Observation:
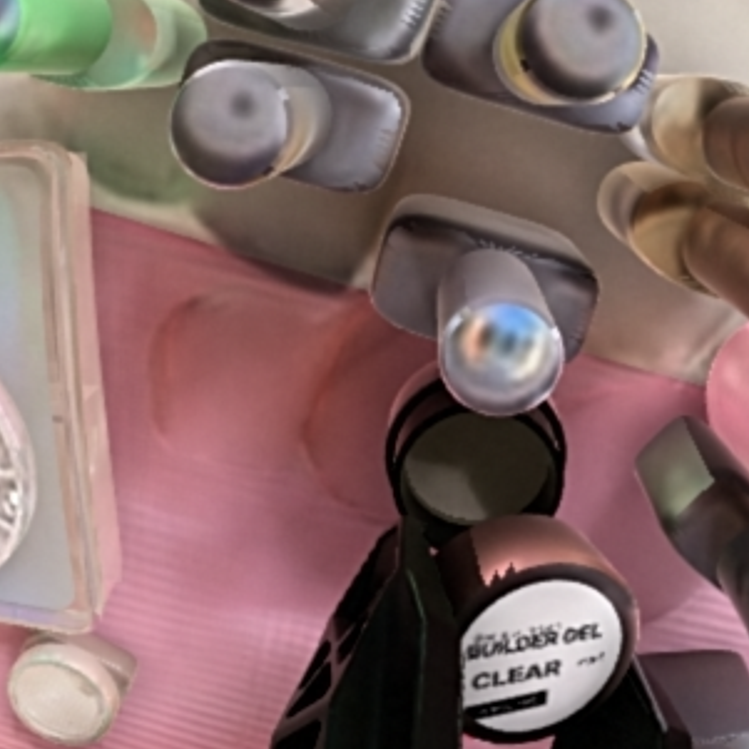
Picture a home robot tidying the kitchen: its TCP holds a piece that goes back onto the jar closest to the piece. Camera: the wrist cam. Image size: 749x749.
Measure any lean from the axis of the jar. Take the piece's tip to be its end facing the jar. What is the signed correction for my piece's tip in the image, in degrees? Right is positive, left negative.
15°
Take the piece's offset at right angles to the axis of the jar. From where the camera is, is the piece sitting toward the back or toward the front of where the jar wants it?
back
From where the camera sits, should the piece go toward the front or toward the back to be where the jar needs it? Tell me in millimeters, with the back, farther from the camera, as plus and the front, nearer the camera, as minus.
-13.1 mm
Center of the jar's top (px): (478, 485)
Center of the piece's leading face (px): (506, 609)
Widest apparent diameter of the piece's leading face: 213 px
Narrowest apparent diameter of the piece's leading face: 168 px
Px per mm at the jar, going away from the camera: 4.8
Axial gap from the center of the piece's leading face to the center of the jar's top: 22.8 mm
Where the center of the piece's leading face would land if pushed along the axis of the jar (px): (498, 543)
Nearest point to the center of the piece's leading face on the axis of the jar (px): (484, 546)
